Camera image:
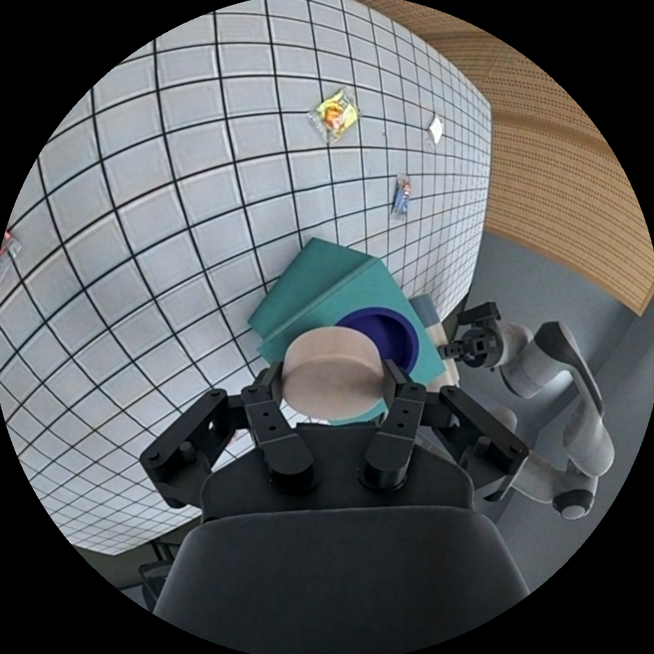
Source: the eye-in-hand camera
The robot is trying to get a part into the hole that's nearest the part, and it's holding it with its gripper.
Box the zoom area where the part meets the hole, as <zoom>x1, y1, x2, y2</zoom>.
<zoom>230, 230, 480, 480</zoom>
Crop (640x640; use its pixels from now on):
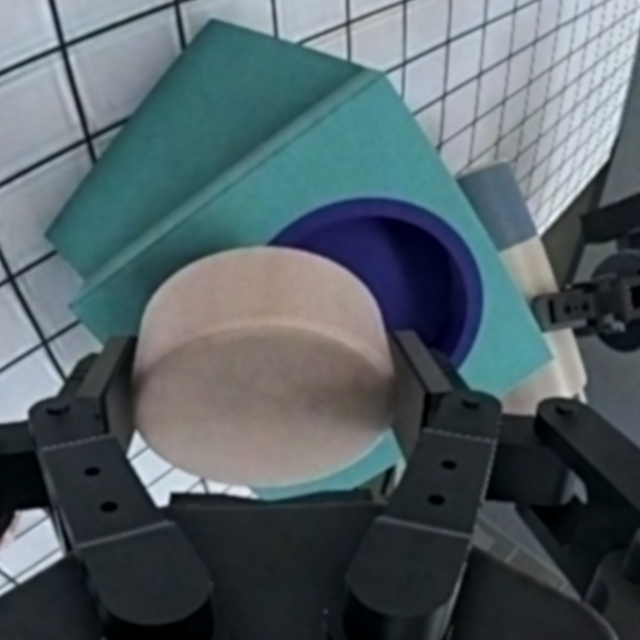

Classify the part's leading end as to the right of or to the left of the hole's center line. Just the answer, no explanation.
Left

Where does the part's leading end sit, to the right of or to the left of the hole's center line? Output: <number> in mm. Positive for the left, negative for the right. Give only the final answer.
+29.4

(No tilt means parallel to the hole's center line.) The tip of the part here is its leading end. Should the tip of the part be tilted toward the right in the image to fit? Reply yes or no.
no

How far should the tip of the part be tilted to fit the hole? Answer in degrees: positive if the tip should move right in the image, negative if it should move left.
-4°

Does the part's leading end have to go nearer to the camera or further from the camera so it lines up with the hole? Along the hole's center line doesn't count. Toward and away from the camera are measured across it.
Further

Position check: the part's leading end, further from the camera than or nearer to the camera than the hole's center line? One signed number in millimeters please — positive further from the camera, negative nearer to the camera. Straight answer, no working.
-12.9

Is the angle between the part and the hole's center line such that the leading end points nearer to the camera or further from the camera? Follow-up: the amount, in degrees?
15° nearer

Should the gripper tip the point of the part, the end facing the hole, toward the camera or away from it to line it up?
Away from it

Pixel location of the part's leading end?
[261, 343]

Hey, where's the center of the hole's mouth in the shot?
[363, 321]

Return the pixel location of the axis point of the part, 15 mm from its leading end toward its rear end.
[263, 386]

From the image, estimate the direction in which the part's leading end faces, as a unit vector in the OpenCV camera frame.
[-0.01, -0.59, 0.80]

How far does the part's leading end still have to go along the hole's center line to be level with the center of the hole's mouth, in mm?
21.0 mm

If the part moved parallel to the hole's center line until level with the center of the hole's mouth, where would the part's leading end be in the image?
[259, 308]

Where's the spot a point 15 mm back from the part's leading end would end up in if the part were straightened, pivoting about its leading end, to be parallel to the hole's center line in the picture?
[263, 373]
